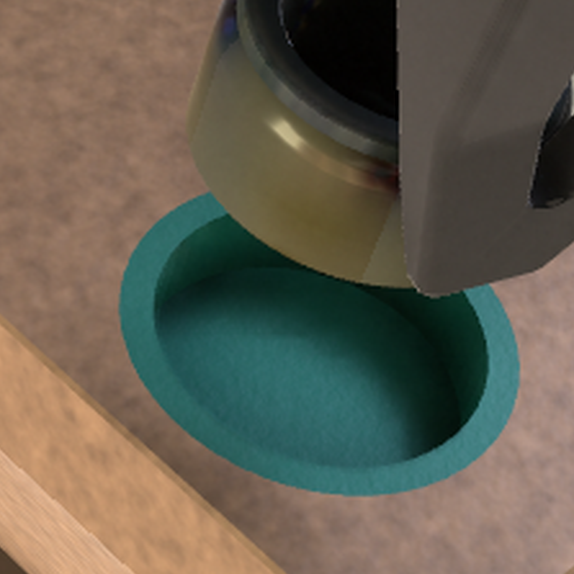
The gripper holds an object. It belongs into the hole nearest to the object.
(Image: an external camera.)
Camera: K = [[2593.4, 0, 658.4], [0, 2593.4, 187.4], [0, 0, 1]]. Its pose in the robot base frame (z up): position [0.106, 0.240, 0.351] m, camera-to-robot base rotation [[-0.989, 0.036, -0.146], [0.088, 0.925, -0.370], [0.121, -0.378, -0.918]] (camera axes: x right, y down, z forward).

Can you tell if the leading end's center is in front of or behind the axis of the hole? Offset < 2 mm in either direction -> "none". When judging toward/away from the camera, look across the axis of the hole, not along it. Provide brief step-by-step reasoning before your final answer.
Leading end at [359, 157], hole at [324, 330]
Gap along the axis ≈ 29.9 mm
Pushed straight in, it lands at [286, 350]
Its miss has a component of 31.8 px toward the viewer
Scale that way ≈ 6.84 px/mm
Offset = 31.8 / 6.84 = 4.6 mm
=> in front

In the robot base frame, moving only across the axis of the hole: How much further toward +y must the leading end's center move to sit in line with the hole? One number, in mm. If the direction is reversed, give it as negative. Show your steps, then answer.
Move to the right ≈ 3.0 mm, along [-0.92, 0.37, -0.12]
Move away from the viewer ≈ 4.6 mm, along [-0.29, -0.86, -0.43]
y: 3.0 × 0.37 + 4.6 × -0.86 = -2.8 mm
=> -2.8

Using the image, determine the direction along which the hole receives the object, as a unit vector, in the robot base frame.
[0.26, 0.36, -0.90]

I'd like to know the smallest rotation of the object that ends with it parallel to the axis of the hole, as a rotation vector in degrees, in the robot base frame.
[0, 1, 0]

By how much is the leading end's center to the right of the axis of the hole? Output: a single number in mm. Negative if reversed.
-3.0
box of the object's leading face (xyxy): [183, 32, 528, 293]
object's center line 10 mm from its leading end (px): [388, 87]
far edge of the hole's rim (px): [366, 219]
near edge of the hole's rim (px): [277, 453]
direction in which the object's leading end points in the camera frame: [-0.35, 0.67, 0.65]
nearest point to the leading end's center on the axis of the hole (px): [399, 139]
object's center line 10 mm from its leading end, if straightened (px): [386, 86]
